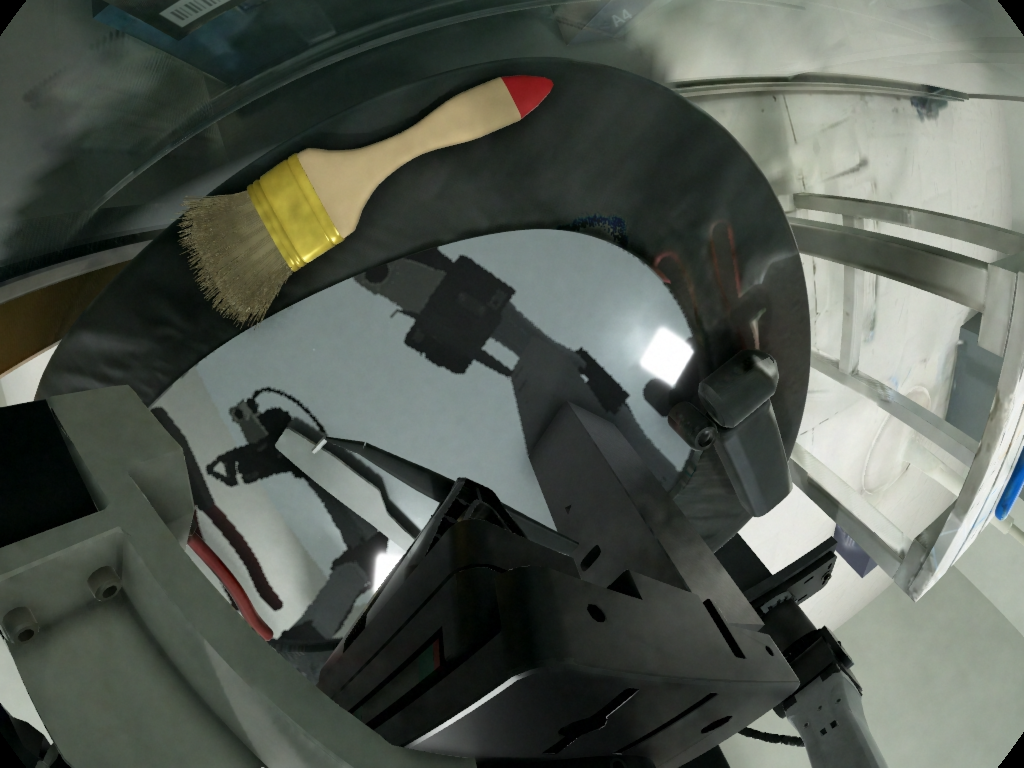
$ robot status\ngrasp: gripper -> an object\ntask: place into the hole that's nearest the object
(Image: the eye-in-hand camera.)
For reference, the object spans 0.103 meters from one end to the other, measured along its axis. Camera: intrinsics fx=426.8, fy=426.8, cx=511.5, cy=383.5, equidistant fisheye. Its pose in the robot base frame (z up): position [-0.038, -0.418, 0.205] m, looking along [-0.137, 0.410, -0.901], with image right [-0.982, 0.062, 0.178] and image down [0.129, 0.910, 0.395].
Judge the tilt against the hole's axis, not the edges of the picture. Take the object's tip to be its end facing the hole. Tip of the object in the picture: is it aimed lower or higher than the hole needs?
lower
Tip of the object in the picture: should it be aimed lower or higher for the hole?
higher
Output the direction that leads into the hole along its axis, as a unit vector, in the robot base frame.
[-0.82, 0.57, 0.00]
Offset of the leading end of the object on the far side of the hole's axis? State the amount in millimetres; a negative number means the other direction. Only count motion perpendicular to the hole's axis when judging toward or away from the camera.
-3.6
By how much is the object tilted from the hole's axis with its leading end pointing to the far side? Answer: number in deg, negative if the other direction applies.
+1
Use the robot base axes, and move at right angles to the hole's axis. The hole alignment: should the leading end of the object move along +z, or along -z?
-z
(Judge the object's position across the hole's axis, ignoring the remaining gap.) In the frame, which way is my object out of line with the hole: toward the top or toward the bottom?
top
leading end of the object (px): (573, 549)
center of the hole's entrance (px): (590, 558)
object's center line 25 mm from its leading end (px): (522, 527)
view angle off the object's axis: 53°
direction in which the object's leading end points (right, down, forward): [0.80, 0.50, 0.33]
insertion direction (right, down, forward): [0.84, 0.41, 0.35]
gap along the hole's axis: 12.6 mm
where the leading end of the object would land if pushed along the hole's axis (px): (597, 555)
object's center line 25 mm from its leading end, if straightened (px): (520, 533)
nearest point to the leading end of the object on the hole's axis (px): (566, 552)
